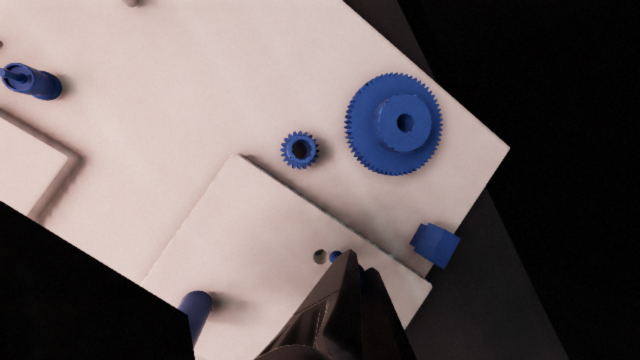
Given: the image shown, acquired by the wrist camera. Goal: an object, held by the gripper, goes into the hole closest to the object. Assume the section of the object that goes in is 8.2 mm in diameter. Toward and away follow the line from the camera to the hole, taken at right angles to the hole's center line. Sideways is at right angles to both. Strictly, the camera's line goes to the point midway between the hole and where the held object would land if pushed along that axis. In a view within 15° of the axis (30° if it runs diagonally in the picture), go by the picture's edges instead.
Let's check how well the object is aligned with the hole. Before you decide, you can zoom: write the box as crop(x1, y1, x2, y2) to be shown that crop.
crop(290, 200, 390, 300)
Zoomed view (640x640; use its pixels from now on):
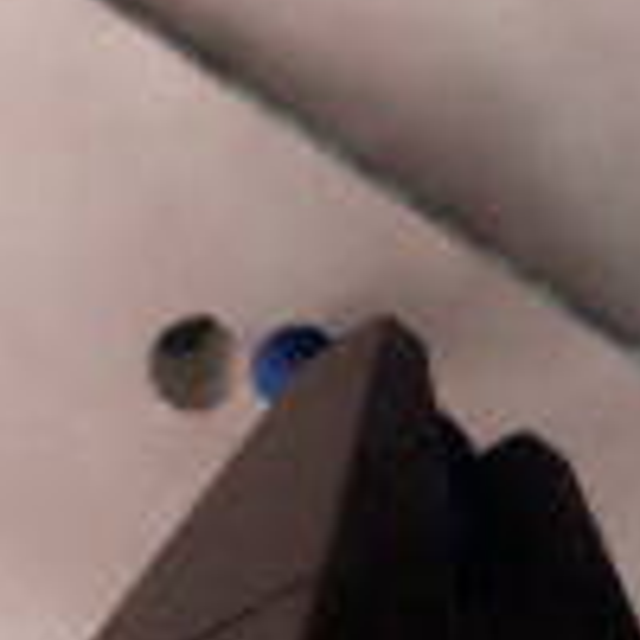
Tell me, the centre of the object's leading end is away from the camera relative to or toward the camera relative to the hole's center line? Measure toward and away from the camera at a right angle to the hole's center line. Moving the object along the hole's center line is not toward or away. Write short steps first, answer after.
Leading end at (293, 364), hole at (198, 364)
Gap along the axis ≈ 1.5 mm
Pushed straight in, it lands at (289, 358)
Its miss has a component of 40.5 px away from the camera
Scale that way ≈ 10.21 px/mm
Offset = 40.5 / 10.21 = 4.0 mm
Answer: away
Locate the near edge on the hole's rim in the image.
(175, 323)
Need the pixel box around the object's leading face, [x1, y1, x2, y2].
[250, 320, 335, 408]
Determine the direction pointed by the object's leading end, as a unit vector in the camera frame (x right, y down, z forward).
[-0.23, -0.04, 0.97]
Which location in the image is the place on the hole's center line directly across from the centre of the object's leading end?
(201, 370)
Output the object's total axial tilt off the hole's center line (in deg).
5°
